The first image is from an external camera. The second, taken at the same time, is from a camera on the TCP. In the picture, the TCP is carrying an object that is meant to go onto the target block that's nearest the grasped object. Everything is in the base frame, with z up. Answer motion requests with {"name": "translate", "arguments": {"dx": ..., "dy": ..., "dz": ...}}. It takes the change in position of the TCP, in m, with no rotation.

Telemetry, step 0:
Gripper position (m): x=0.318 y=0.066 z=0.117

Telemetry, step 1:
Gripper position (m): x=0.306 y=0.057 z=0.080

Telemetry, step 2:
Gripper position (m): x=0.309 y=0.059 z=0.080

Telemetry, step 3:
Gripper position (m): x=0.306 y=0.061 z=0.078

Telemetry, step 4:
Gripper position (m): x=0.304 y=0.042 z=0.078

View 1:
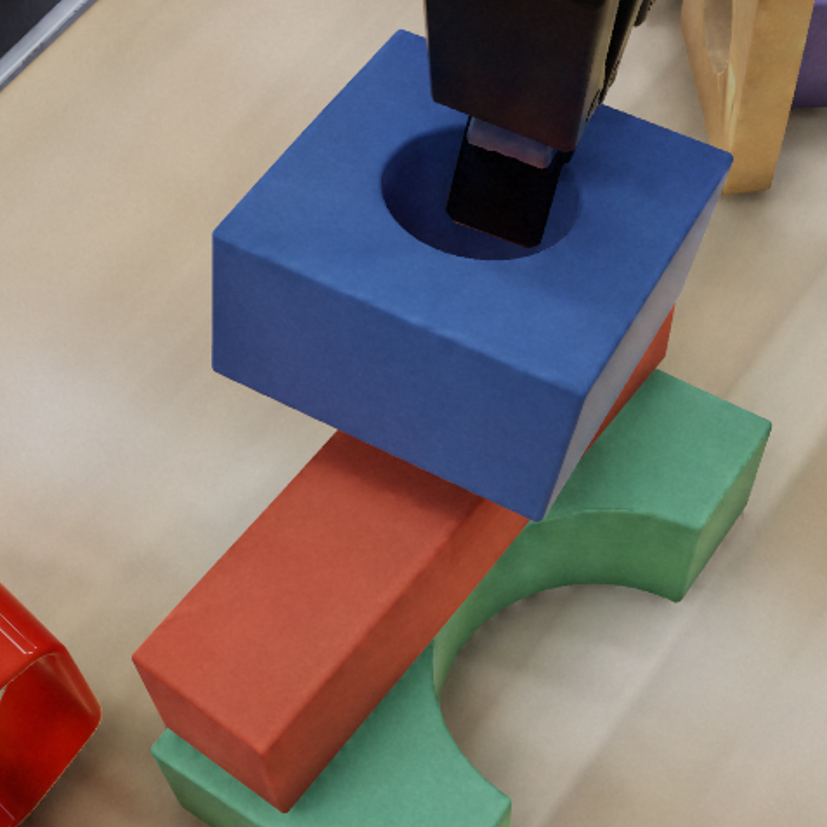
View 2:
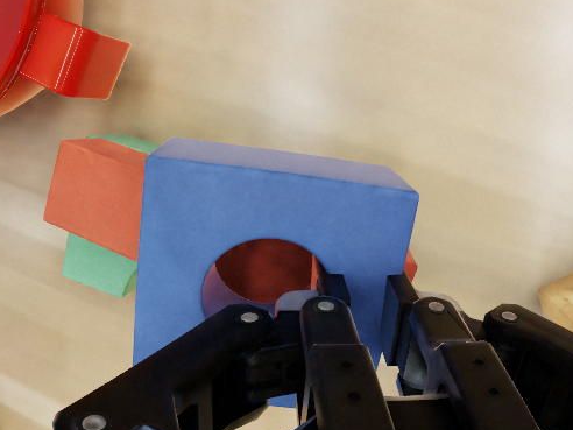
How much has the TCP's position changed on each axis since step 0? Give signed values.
x=-0.014 y=-0.024 z=-0.039

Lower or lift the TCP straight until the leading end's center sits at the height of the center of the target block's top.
{"name": "translate", "arguments": {"dx": 0.000, "dy": 0.000, "dz": -0.011}}
